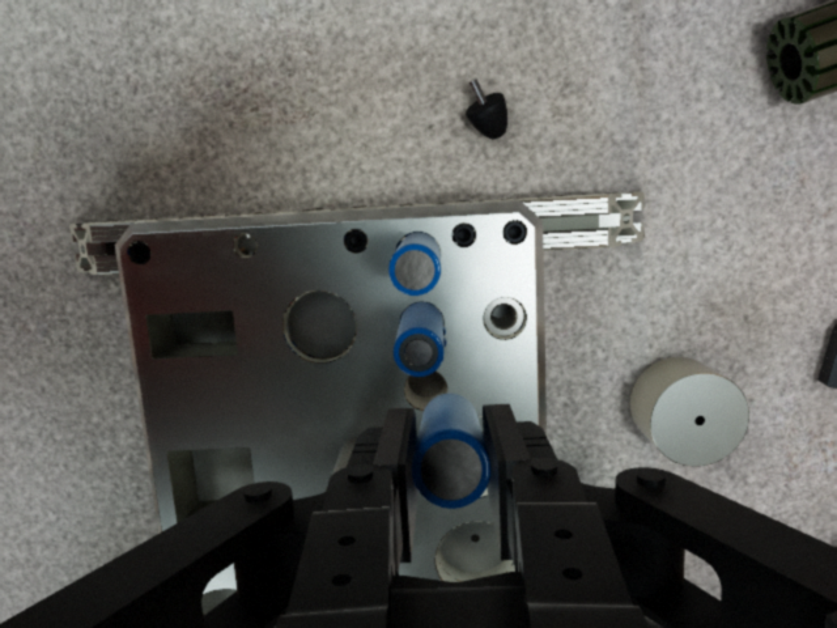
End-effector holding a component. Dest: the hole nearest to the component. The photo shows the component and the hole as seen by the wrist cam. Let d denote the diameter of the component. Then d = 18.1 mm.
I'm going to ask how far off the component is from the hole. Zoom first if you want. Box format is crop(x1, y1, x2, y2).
crop(290, 258, 660, 628)
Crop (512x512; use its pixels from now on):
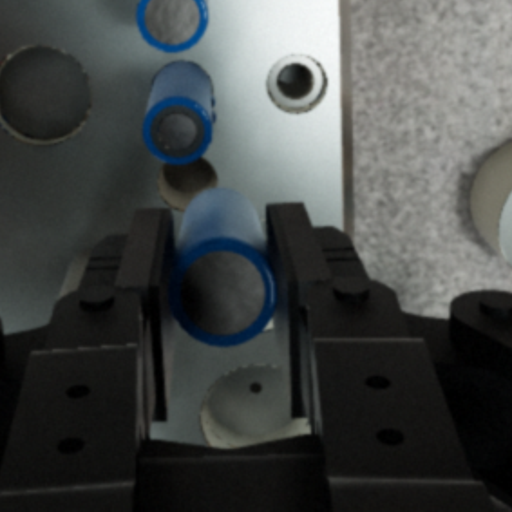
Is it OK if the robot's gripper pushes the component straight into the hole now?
Not yet. Tilt the component's tail end 11° further from the camera, pivoting on its leading end. Shift the component 8.9 mm to the left and 11.4 mm further from the camera. Then slide it straight in.
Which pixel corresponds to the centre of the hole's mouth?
(187, 182)
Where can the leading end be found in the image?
(220, 224)
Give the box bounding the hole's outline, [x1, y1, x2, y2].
[158, 155, 216, 210]
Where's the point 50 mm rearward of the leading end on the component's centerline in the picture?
(221, 273)
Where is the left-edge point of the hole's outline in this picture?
(157, 183)
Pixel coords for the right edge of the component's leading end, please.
(259, 224)
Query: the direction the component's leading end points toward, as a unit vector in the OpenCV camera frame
[0.05, 0.00, 1.00]
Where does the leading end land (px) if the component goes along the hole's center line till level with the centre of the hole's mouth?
(214, 147)
